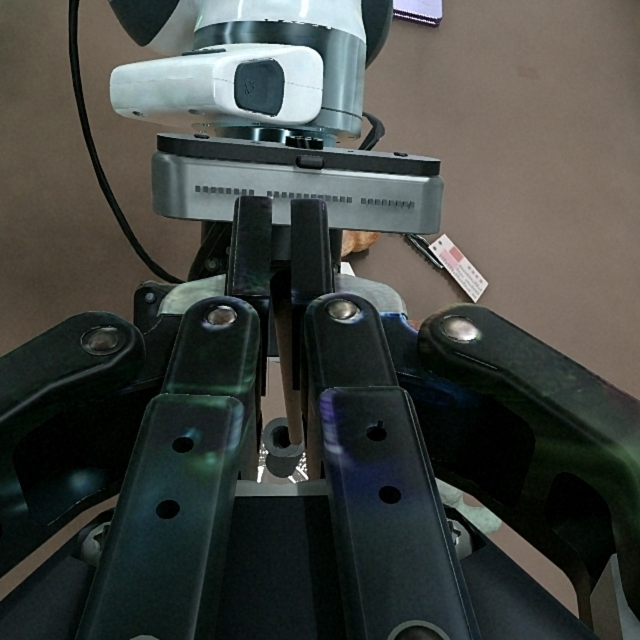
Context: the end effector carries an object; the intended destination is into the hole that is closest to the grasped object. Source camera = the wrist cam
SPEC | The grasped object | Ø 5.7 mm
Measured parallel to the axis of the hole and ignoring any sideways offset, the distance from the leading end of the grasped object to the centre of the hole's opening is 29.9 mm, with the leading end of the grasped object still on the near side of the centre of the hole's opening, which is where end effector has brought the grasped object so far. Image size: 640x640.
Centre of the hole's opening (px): (281, 437)
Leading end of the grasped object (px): (296, 438)
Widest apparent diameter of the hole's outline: 24 px
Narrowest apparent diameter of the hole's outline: 23 px
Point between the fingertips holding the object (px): (287, 245)
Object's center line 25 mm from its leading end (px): (295, 428)
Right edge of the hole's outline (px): (293, 437)
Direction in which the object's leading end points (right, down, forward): [-0.02, 0.31, 0.95]
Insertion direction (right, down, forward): [0.06, 0.19, 0.98]
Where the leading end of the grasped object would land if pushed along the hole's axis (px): (302, 440)
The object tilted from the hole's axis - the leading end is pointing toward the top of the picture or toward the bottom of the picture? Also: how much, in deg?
Down, 7 degrees
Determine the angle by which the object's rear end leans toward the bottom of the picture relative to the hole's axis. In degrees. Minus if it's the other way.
-7
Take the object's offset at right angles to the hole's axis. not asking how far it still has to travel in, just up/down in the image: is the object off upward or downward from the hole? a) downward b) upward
a
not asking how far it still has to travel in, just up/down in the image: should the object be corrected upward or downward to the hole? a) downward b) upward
b
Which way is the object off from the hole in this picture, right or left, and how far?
Right, 9.8 mm
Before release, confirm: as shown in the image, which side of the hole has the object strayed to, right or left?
Right
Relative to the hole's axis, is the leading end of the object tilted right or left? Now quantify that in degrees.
Left, 5 degrees
